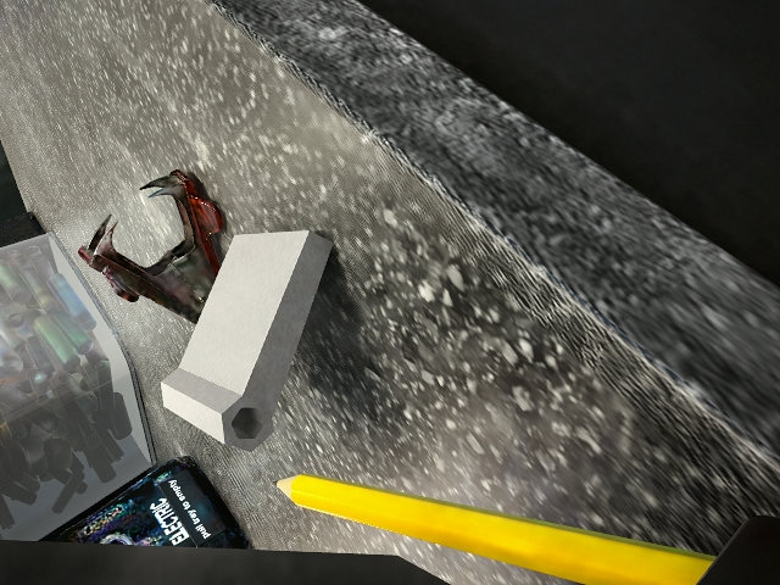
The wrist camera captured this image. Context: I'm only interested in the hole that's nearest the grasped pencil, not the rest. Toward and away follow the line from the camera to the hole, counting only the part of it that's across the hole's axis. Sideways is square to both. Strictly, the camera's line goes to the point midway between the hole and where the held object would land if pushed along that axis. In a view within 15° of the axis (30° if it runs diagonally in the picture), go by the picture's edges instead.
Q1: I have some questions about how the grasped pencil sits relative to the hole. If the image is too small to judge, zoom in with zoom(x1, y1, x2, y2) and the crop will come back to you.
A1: zoom(140, 370, 340, 570)
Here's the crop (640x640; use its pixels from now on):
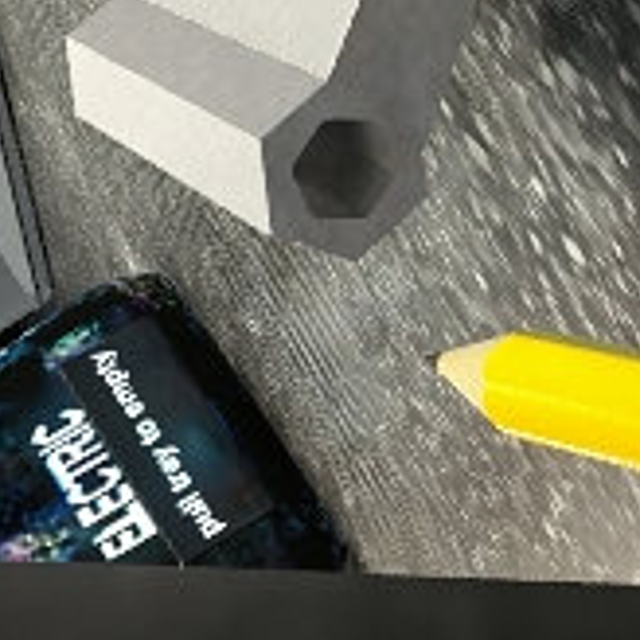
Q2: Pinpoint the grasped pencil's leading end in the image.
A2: [426, 358]
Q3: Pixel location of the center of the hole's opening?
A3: [345, 169]
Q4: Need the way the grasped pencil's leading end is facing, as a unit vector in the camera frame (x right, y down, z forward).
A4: [-0.61, 0.07, 0.79]
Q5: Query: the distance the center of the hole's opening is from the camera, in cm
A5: 21.0 cm
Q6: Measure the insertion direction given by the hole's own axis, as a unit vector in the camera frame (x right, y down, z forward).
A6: [-0.51, -0.04, 0.86]
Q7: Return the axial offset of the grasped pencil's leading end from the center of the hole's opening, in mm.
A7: 25 mm
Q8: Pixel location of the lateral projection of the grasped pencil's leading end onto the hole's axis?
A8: [468, 232]
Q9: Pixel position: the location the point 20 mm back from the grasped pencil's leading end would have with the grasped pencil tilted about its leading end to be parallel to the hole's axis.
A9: [544, 434]
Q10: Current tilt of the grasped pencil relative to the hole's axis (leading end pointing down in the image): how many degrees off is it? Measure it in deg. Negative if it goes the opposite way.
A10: 9
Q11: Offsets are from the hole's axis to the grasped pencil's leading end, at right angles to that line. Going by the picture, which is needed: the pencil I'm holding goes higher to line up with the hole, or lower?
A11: higher
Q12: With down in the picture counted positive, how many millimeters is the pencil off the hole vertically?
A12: 9 mm
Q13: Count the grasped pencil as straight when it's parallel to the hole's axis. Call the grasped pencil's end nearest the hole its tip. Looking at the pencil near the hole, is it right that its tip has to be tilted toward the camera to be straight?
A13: No
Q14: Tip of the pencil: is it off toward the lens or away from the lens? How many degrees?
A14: Toward the lens, 2°
